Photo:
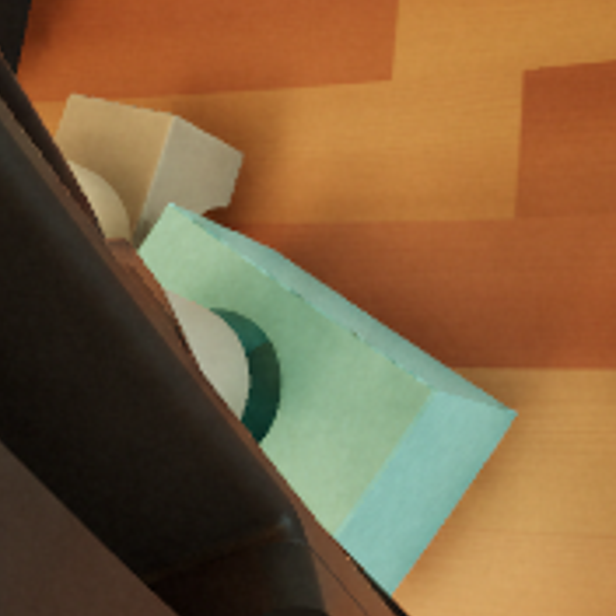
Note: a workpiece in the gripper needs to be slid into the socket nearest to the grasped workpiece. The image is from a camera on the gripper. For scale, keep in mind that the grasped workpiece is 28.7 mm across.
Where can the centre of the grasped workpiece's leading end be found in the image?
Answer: [167, 382]
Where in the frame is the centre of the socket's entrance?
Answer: [206, 390]
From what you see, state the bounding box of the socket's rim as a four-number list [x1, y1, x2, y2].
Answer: [135, 308, 281, 472]
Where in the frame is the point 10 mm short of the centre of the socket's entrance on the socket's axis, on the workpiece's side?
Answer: [174, 382]
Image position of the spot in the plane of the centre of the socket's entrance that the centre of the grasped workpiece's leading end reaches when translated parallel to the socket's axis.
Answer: [192, 389]
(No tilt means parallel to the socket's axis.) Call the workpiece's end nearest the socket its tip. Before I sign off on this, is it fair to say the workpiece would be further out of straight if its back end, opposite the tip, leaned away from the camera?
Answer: No
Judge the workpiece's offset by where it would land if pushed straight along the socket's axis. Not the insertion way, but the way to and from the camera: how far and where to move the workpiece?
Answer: 2.8 mm closer to the camera
